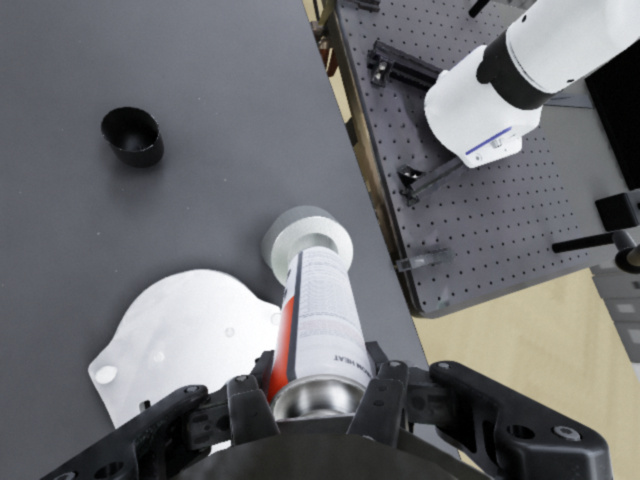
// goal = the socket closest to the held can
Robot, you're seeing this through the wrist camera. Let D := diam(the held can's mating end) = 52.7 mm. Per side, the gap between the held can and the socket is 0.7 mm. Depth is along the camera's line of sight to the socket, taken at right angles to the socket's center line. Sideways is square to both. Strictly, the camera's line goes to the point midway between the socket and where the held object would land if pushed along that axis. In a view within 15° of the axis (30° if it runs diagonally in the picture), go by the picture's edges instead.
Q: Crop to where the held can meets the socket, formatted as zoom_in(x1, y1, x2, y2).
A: zoom_in(150, 160, 470, 480)
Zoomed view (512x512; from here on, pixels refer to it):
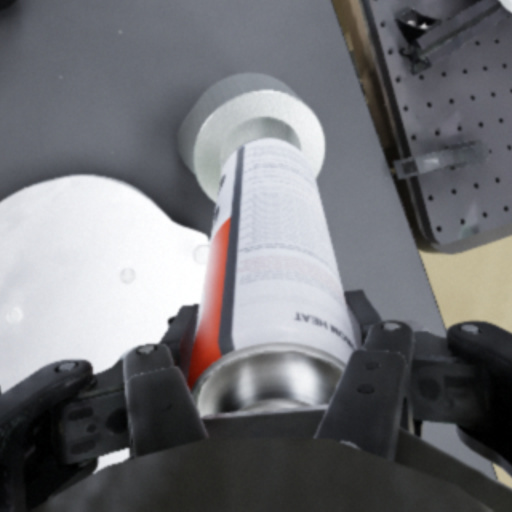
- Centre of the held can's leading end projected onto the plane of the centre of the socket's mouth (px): (254,152)
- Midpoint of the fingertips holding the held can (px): (274,324)
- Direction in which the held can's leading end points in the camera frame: [-0.03, -0.37, 0.93]
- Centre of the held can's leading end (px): (267,179)
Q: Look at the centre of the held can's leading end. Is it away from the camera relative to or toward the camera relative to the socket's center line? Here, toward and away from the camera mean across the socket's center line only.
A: Toward
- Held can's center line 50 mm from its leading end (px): (269,229)
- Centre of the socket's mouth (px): (261,156)
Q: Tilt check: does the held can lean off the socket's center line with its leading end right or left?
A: Right
